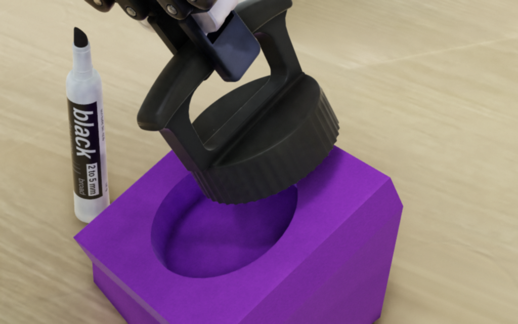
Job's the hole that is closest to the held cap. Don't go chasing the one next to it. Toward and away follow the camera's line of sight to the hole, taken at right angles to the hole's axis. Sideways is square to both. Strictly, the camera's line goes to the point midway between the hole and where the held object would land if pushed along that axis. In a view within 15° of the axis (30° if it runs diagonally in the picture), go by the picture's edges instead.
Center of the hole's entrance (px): (222, 213)
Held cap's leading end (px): (269, 154)
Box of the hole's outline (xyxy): [150, 153, 297, 277]
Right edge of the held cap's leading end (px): (335, 116)
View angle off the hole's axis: 47 degrees
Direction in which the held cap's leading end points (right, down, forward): [0.43, 0.77, 0.48]
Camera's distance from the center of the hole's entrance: 51.6 cm
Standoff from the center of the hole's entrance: 9 mm
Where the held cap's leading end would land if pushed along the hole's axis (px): (276, 167)
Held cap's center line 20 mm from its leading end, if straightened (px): (252, 124)

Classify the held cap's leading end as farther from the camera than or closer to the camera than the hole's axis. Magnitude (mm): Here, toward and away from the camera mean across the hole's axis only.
8 mm farther

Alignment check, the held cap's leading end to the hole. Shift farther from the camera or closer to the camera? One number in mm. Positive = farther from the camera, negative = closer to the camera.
-8

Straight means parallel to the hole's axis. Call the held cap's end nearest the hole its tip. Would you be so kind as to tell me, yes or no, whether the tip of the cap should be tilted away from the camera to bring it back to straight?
Yes
